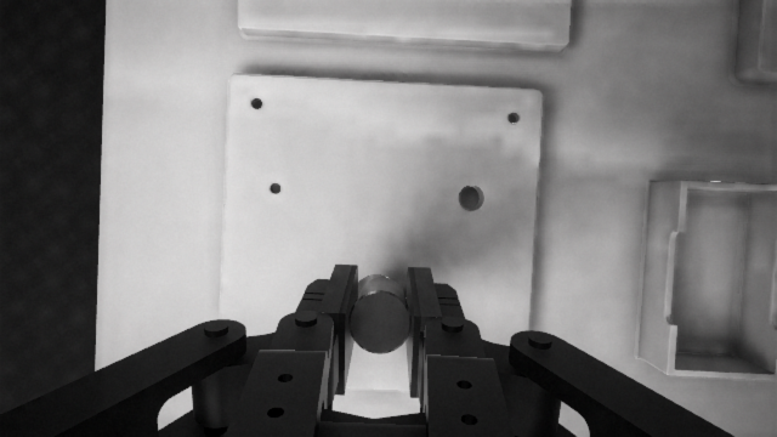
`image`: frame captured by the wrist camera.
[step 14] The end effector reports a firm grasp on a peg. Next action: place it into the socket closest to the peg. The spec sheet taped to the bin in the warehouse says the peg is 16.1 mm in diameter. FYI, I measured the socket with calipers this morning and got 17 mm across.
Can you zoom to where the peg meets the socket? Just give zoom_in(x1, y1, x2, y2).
zoom_in(330, 240, 470, 380)
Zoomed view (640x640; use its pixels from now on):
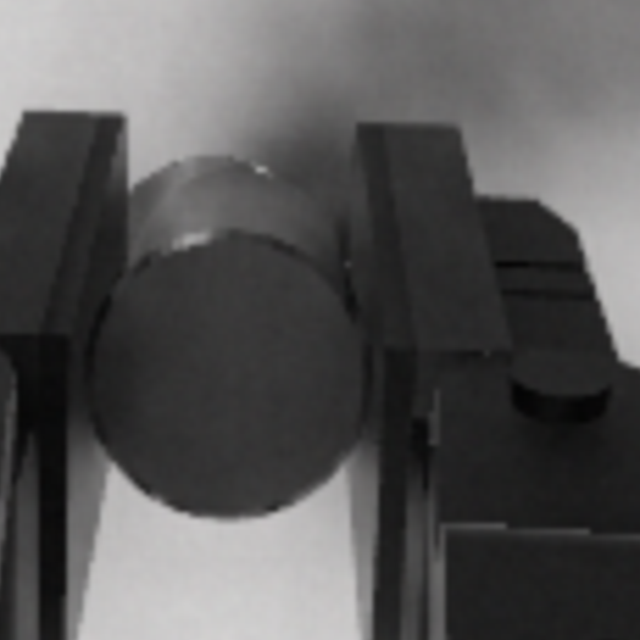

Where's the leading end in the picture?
[237, 273]

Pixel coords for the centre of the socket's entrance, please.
[211, 268]

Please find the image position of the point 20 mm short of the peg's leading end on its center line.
[233, 307]

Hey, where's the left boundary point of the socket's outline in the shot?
[99, 268]

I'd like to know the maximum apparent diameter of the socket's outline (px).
222

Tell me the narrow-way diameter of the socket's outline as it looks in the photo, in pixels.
217

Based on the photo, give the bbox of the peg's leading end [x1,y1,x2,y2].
[131, 168, 342, 379]

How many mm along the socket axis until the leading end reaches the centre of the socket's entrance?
Unclear from nearly end-on: probably 0 to 8 mm. A look from the side would help.

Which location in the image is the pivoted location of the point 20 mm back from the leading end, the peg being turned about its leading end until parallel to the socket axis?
[235, 331]

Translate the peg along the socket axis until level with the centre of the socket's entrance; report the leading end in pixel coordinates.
[237, 266]

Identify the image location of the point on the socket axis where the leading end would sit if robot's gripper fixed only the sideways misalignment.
[210, 275]

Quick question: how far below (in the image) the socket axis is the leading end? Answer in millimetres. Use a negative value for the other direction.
-0.2

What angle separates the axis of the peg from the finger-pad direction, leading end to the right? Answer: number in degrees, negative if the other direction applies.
0.0

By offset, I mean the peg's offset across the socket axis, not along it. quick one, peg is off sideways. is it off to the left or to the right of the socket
to the right

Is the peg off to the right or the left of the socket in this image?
The right

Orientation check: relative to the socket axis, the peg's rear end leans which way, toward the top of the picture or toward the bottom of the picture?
Up

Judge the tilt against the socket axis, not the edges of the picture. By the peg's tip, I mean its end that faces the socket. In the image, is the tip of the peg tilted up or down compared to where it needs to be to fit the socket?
down

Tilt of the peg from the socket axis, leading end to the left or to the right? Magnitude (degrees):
0.3 degrees right
